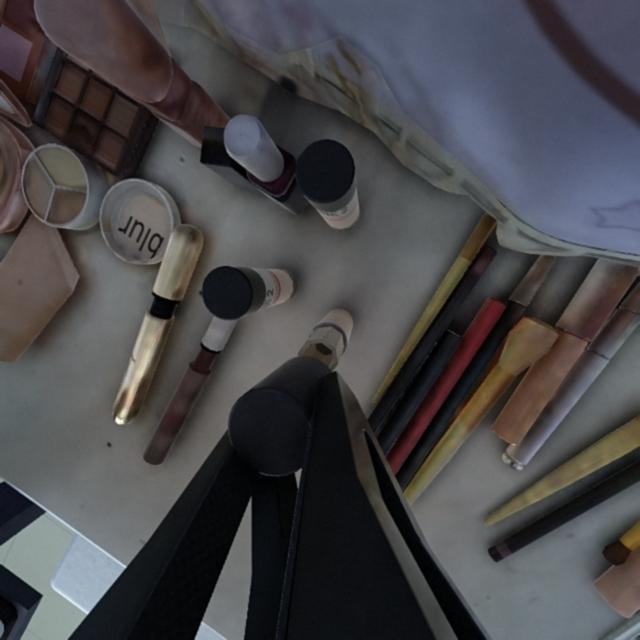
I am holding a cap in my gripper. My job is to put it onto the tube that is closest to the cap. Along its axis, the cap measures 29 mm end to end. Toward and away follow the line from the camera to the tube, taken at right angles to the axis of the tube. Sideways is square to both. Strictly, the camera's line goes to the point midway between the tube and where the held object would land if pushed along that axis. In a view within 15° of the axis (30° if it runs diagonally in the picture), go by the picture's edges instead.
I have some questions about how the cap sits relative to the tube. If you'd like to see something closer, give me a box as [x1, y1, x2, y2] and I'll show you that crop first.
[230, 270, 400, 440]
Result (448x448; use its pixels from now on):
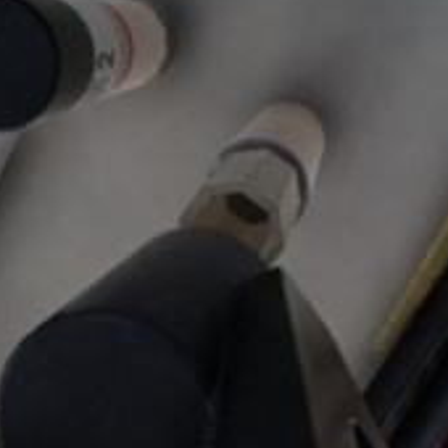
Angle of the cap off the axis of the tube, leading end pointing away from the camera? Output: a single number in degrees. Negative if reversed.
+0.7
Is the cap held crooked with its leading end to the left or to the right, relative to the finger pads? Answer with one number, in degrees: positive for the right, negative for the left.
0.0
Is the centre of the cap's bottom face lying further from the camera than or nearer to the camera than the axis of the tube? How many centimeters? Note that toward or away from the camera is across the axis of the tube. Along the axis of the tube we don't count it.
0.3 cm further
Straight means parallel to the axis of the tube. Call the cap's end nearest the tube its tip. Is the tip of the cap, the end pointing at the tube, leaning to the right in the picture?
Yes
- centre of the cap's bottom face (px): [200, 307]
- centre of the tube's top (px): [230, 233]
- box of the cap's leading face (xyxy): [120, 225, 283, 388]
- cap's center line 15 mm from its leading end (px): [159, 360]
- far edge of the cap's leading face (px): [161, 375]
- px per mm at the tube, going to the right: 7.7
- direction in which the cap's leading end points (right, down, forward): [0.20, -0.11, 0.97]
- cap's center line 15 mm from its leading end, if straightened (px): [167, 367]
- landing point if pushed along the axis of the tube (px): [226, 260]
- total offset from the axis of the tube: 0.4 cm
